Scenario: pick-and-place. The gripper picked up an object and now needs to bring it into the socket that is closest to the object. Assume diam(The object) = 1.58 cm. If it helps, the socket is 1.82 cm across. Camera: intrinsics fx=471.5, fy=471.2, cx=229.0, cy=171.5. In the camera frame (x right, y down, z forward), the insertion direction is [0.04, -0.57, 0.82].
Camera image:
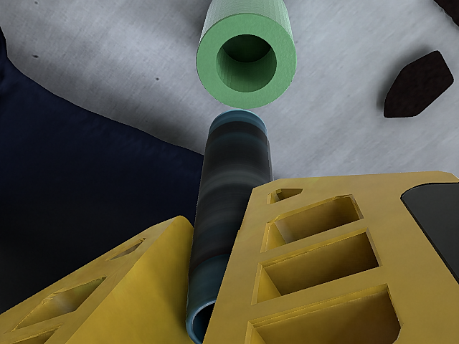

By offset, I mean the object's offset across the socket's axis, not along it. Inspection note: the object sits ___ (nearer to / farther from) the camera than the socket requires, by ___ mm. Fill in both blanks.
Farther from, 6.3 mm
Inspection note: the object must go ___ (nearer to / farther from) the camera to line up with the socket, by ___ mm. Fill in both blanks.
Nearer to, 6.3 mm
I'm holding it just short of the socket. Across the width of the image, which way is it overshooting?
To the left.
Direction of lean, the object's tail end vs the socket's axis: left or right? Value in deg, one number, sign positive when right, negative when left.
1
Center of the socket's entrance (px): [246, 64]
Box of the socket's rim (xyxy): [215, 34, 276, 92]
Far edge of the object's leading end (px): [237, 160]
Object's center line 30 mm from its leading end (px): [236, 210]
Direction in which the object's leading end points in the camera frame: [0.02, -0.57, 0.82]
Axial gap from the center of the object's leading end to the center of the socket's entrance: 31.1 mm
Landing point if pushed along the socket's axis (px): [240, 83]
